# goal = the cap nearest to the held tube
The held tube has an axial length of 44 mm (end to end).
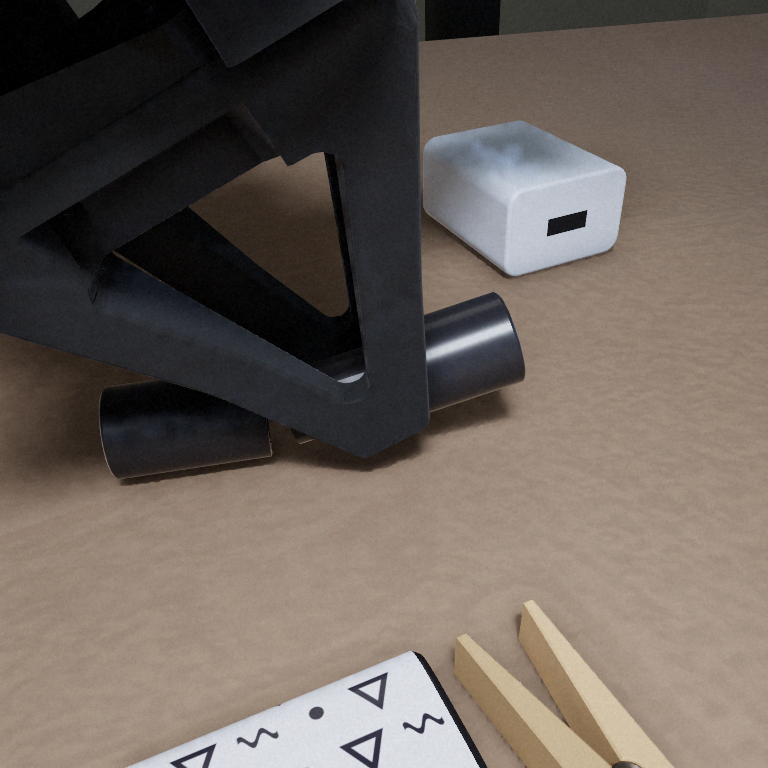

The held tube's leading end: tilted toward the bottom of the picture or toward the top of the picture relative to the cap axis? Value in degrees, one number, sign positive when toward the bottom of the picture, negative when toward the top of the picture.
10.2

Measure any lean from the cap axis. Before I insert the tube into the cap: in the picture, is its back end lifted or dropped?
Lifted

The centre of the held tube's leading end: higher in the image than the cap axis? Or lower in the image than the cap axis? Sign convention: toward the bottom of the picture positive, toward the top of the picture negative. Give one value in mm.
0

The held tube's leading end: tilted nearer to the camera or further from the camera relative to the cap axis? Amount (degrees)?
9.1° further
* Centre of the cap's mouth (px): (266, 410)
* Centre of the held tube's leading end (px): (289, 409)
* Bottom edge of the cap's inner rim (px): (271, 450)
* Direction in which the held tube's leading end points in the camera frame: [-0.95, 0.32, 0.02]
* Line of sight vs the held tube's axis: 81.7°
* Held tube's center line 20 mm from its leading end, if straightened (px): (393, 394)
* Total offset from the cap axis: 5 mm
